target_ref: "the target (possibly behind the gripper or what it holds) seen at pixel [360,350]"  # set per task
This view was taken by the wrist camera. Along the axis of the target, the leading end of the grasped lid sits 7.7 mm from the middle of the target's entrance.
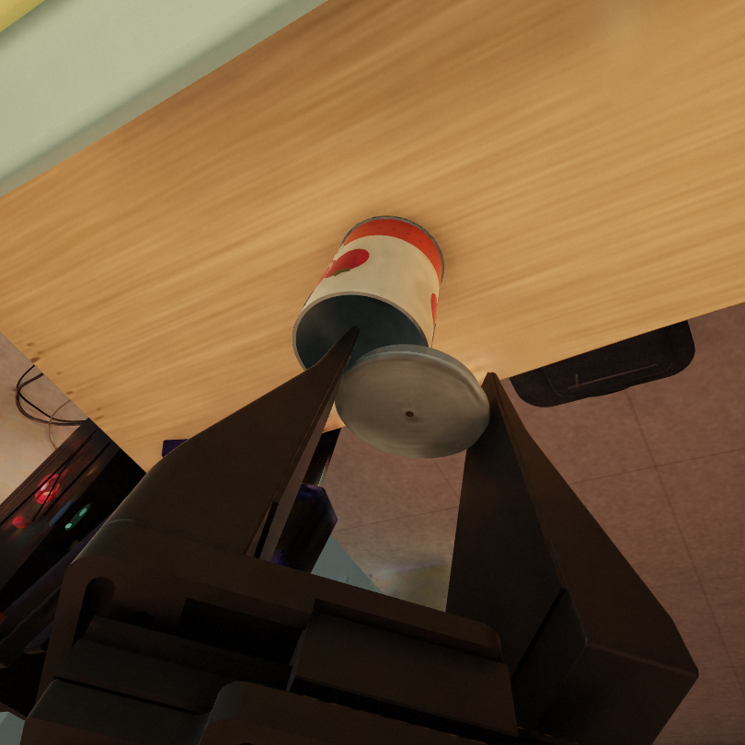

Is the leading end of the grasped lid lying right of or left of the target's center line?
right
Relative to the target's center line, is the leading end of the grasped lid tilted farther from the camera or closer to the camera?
closer
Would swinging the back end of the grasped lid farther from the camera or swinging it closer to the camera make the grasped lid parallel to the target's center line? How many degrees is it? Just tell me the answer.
6 degrees closer
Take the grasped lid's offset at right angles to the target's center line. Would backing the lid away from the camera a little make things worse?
Yes
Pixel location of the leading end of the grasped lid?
x=413, y=392
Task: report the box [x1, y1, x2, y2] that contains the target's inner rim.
[296, 294, 425, 399]
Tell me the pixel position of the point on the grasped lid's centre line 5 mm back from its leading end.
x=411, y=406
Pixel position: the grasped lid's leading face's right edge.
x=478, y=408
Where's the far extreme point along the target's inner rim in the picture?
x=350, y=397
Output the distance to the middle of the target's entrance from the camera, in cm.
14.4 cm
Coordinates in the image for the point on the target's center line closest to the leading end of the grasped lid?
x=354, y=367
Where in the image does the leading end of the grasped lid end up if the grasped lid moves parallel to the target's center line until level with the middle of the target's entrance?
x=416, y=374
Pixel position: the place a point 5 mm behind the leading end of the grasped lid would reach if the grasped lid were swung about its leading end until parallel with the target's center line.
x=411, y=405
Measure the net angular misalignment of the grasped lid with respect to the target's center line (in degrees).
6
